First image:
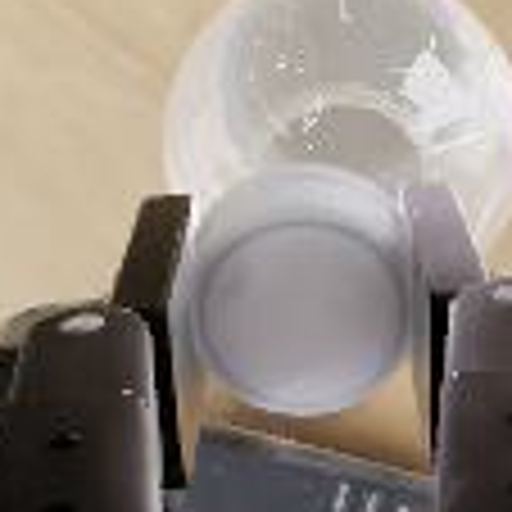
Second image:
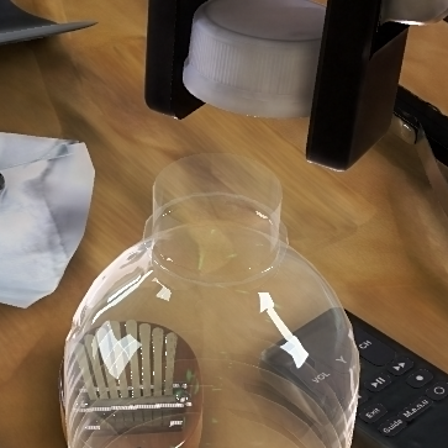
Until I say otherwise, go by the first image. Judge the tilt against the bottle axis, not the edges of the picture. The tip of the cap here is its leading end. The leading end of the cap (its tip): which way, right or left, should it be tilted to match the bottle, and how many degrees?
Right, 2°

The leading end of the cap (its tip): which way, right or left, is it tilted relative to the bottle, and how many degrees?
Left, 2°

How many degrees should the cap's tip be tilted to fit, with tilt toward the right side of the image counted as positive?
2°

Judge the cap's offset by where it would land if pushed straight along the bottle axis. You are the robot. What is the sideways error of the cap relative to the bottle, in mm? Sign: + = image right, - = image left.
-4.5 mm

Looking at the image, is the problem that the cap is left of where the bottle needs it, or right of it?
It's left of it.

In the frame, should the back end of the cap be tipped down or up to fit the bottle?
up

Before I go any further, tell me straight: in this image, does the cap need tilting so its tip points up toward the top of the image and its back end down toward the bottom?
No

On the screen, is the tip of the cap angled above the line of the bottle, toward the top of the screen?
Yes

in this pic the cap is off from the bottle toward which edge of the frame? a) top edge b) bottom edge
b

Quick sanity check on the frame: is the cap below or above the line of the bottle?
Below
